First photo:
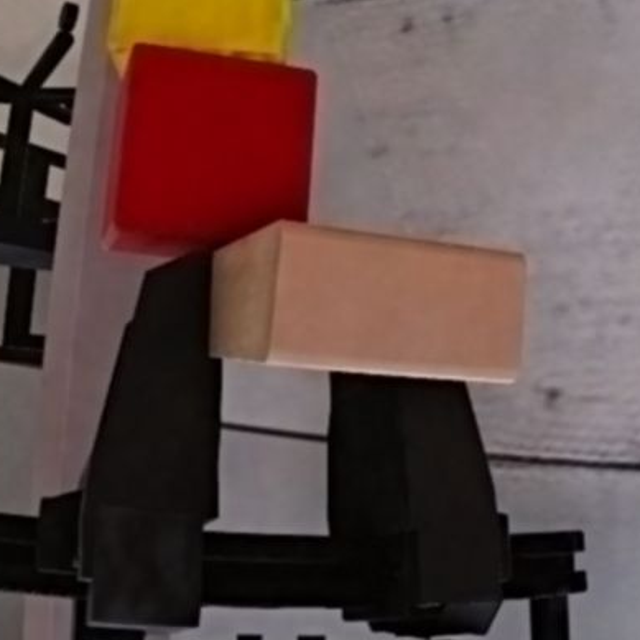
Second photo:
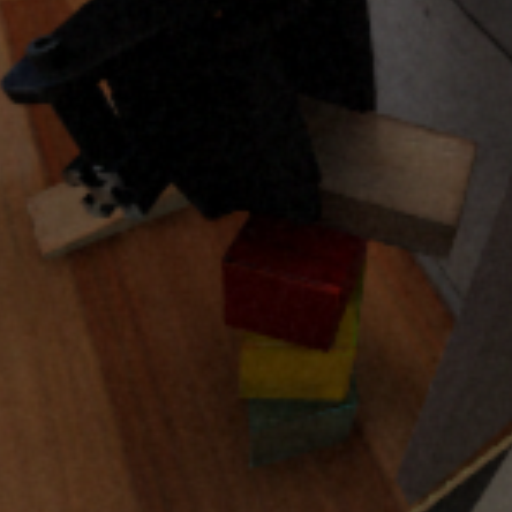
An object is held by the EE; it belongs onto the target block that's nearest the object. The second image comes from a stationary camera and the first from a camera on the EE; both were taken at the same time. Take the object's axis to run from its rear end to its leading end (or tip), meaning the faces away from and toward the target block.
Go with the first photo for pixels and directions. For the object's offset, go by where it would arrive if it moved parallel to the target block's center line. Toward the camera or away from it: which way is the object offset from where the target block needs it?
Toward

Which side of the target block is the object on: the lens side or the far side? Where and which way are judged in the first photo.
the lens side

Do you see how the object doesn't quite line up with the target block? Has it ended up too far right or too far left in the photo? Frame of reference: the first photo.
It's ended up too far right.

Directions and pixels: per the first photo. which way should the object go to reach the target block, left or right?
left
